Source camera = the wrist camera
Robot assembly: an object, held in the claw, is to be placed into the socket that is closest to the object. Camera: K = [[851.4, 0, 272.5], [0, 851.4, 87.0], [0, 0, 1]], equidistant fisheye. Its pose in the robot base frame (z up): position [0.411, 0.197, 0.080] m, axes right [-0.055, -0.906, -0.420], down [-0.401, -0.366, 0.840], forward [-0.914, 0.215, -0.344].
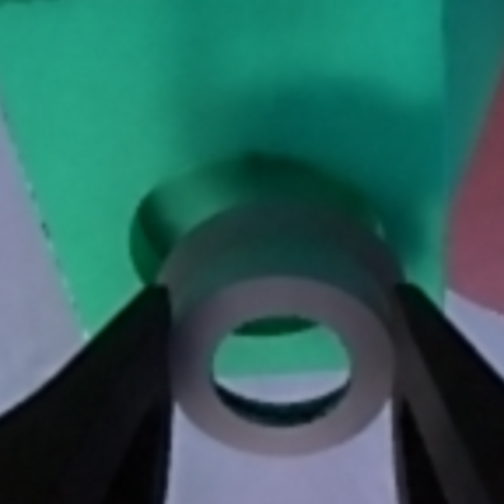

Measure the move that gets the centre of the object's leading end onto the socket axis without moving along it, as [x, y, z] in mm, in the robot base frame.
[4.1, 4.5, -0.8]
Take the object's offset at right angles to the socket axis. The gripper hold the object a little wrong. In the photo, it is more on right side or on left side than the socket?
Right side
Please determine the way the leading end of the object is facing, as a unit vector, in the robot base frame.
[-0.75, 0.30, -0.59]
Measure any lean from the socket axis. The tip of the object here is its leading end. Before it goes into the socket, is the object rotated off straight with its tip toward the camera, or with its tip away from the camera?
It's rotated with its tip away from the camera.
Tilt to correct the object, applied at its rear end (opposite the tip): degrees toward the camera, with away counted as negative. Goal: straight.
-15.0°
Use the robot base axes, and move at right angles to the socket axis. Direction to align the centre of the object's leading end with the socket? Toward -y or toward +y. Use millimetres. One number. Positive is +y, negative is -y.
5
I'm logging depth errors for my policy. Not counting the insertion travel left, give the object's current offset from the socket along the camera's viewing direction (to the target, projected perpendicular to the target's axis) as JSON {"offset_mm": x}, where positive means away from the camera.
{"offset_mm": 5}
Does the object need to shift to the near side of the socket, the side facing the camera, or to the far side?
near
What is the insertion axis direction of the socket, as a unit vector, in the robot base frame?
[-0.55, 0.37, -0.75]
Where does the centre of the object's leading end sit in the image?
(281, 312)
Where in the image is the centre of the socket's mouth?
(256, 253)
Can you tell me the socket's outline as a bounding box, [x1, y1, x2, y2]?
[129, 152, 384, 336]
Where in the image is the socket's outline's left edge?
(129, 249)
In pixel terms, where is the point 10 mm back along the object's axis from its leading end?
(281, 351)
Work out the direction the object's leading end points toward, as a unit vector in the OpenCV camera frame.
[0.02, -0.31, 0.95]
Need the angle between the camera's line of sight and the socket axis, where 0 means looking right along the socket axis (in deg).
44.1°
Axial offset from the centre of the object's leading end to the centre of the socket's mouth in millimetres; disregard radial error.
8 mm
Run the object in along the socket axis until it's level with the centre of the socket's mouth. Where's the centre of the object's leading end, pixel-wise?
(282, 275)
